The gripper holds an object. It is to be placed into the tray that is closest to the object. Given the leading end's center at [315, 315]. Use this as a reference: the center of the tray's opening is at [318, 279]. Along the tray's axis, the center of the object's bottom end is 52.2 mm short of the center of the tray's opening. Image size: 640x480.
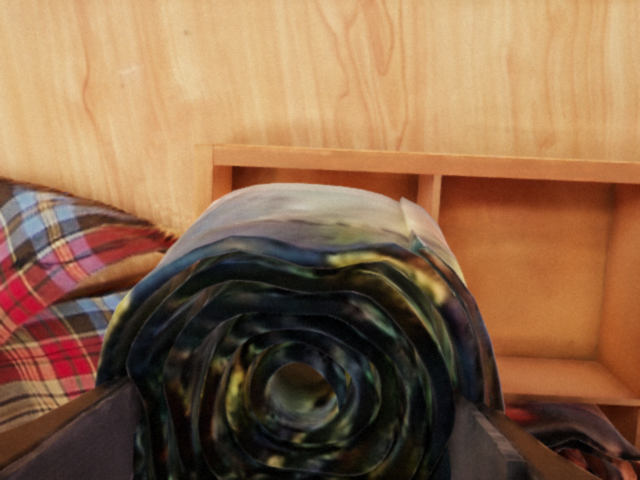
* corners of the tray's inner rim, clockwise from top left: [212, 163], [435, 173], [420, 389], [208, 378]
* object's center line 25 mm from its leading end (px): [309, 352]
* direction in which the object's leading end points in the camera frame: [0.05, -0.28, 0.96]
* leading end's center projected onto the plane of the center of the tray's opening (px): [319, 278]
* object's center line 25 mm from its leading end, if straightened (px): [312, 340]
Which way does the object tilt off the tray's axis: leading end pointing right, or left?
right
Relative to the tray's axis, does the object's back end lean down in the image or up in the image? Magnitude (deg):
7.5° down
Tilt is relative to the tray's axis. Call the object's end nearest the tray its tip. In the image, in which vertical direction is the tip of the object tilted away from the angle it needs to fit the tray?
Up
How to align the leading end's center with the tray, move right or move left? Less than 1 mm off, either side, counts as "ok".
ok
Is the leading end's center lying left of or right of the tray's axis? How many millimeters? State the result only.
0.4 mm right
